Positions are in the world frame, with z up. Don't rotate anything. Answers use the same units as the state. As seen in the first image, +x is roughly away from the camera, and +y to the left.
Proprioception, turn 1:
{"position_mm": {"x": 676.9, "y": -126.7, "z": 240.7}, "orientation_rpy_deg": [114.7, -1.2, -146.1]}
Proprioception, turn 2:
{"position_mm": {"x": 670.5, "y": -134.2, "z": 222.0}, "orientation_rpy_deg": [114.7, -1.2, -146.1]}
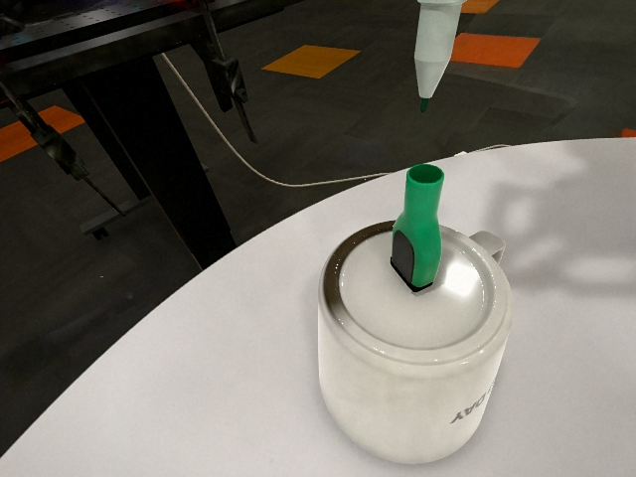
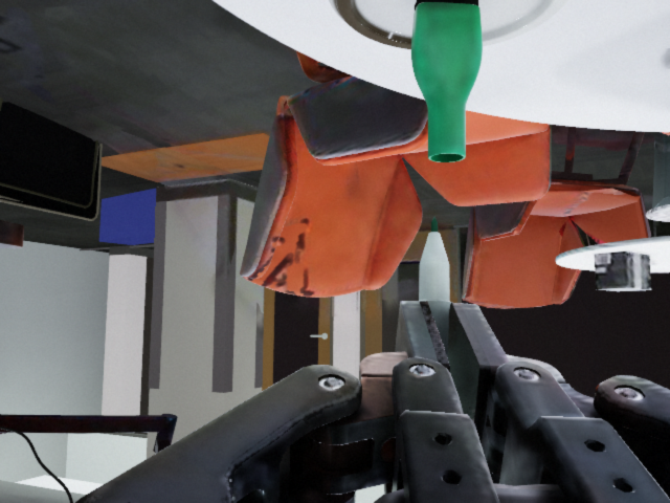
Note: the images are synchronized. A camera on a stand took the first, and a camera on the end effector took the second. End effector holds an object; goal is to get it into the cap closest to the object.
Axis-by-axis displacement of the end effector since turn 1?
{"x": -6.4, "y": -7.5, "z": -18.7}

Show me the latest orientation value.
[114.7, -1.2, -146.1]

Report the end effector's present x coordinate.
670.5 mm
